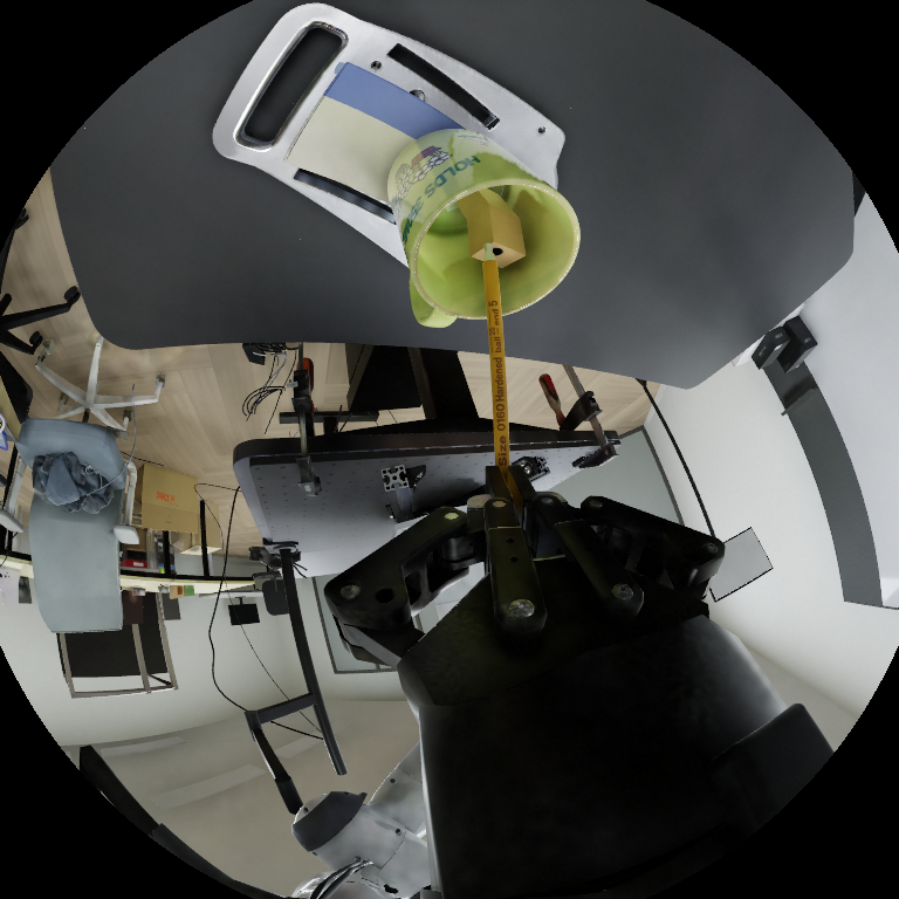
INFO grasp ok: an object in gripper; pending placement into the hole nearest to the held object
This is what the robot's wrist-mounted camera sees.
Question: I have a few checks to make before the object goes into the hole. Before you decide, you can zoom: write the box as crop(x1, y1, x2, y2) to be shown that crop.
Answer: crop(430, 200, 550, 320)
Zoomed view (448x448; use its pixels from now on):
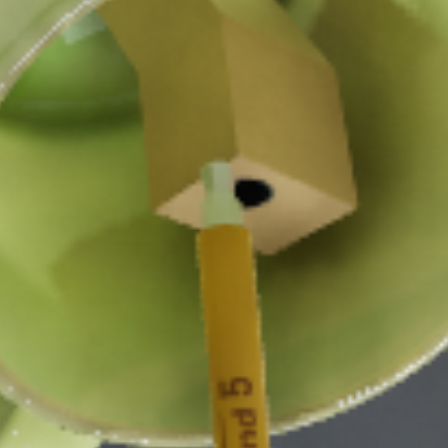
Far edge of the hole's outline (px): (244, 208)
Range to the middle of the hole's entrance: 20.0 cm
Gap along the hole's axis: 1.9 mm
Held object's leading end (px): (217, 165)
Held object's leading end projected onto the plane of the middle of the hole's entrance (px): (215, 155)

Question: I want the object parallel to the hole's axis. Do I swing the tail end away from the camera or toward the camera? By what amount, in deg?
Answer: Toward, 6°

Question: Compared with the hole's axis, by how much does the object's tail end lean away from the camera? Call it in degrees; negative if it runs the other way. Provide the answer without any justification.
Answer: +6

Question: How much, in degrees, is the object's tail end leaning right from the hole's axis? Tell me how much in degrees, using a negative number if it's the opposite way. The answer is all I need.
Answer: 0
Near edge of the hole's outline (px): (241, 179)
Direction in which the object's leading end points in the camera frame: [-0.06, -0.99, -0.12]
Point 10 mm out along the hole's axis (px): (249, 249)
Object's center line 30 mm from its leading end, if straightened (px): (236, 348)
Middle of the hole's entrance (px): (243, 194)

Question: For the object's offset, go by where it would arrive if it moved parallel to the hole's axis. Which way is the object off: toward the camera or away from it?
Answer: Toward the camera, 11.6 mm.

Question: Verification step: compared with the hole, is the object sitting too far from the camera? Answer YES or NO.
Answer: NO
